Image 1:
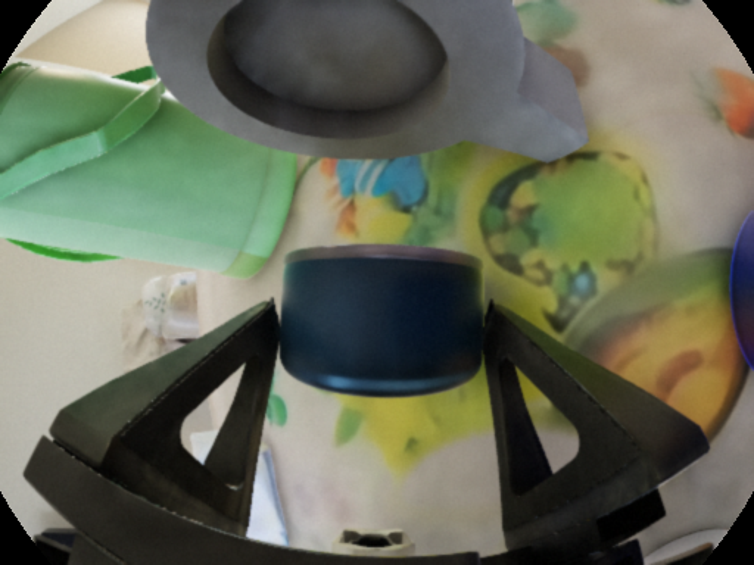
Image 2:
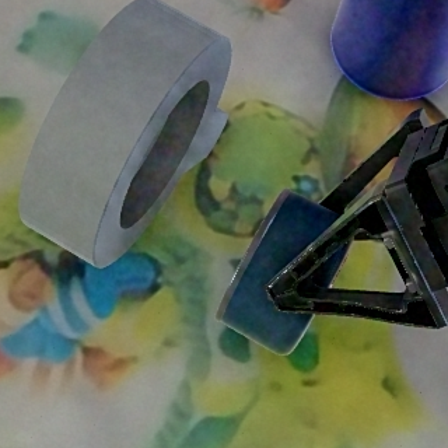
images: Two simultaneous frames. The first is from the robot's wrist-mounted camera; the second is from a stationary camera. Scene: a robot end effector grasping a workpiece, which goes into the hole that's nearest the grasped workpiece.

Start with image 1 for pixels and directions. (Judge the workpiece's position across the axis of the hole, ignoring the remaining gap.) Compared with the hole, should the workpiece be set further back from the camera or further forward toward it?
Further forward
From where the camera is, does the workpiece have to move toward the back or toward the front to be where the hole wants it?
front
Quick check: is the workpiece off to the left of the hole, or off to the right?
It's off to the right.
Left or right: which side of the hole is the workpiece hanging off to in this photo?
right
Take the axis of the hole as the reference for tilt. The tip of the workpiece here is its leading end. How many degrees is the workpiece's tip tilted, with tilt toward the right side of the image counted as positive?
-3.4°
